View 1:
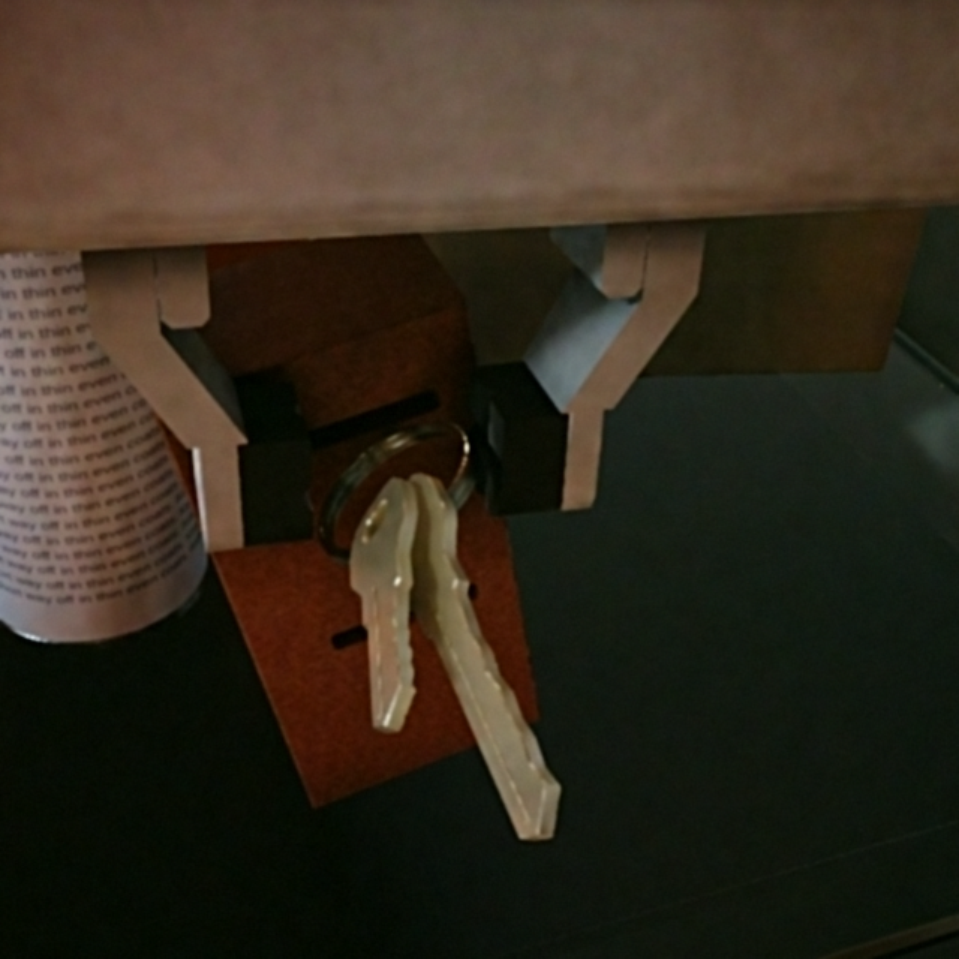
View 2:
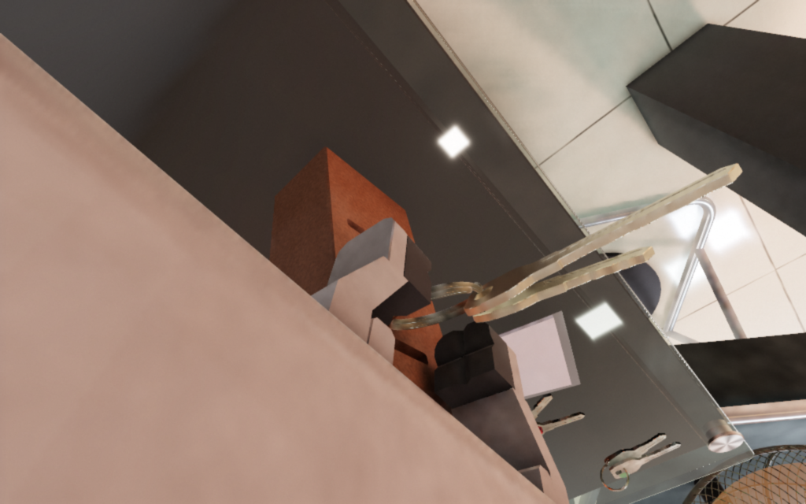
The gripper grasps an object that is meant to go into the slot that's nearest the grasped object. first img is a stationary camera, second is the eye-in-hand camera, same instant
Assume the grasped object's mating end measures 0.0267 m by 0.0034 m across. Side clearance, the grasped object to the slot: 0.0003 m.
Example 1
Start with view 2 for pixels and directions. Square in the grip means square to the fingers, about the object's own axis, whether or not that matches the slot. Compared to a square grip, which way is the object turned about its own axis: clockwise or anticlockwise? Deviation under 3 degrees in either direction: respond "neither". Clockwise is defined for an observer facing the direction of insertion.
anticlockwise
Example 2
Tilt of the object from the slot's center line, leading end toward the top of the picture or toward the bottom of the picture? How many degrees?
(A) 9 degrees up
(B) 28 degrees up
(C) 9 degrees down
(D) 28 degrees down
A
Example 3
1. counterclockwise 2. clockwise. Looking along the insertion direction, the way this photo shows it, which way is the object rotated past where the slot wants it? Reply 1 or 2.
1
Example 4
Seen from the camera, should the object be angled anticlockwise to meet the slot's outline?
No
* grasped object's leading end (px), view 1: (382, 446)
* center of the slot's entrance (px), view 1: (355, 426)
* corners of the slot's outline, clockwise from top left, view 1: (265, 445), (437, 387), (441, 408), (272, 466)
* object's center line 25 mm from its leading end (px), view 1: (412, 536)
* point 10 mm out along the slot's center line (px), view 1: (373, 464)
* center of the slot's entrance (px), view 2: (396, 344)
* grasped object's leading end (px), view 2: (392, 325)
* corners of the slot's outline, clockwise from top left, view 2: (359, 320), (426, 354), (429, 365), (360, 332)
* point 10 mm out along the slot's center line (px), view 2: (424, 325)
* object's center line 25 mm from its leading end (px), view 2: (474, 288)
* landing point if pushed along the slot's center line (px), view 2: (386, 329)
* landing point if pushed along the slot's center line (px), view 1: (378, 438)
